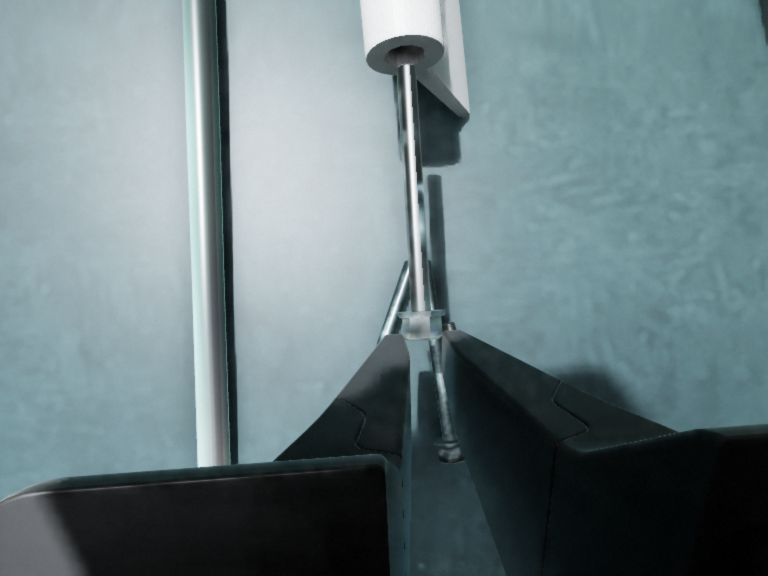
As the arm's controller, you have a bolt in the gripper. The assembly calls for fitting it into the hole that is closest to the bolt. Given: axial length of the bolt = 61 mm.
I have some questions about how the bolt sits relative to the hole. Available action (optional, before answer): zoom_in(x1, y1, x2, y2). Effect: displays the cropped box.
zoom_in(230, 30, 480, 280)
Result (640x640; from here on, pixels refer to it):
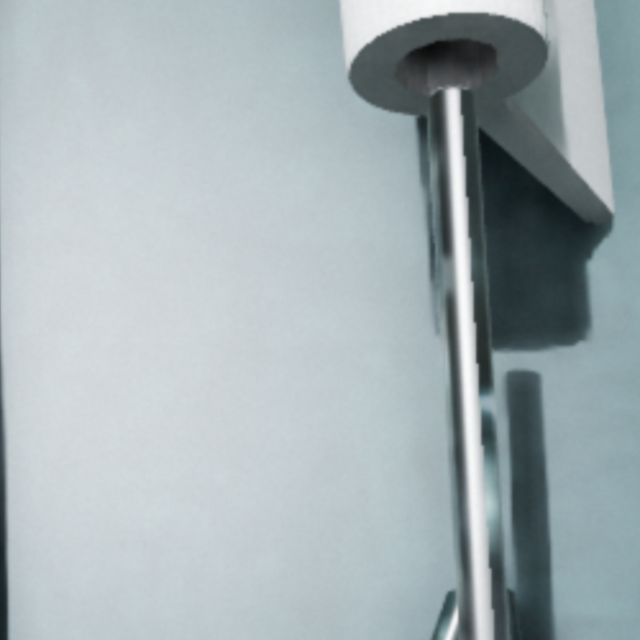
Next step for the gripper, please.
Shift the bolt 3.2 mm to the far side. Then push it straight in.
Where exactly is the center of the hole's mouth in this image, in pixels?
[448, 68]
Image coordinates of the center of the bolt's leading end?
[450, 94]
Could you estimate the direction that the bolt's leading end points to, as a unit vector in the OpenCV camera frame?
[-0.06, -1.00, 0.03]
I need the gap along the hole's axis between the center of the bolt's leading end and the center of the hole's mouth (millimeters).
4.0 mm
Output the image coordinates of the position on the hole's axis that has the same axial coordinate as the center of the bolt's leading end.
[452, 111]
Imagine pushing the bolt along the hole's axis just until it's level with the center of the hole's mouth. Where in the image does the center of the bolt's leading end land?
[446, 49]
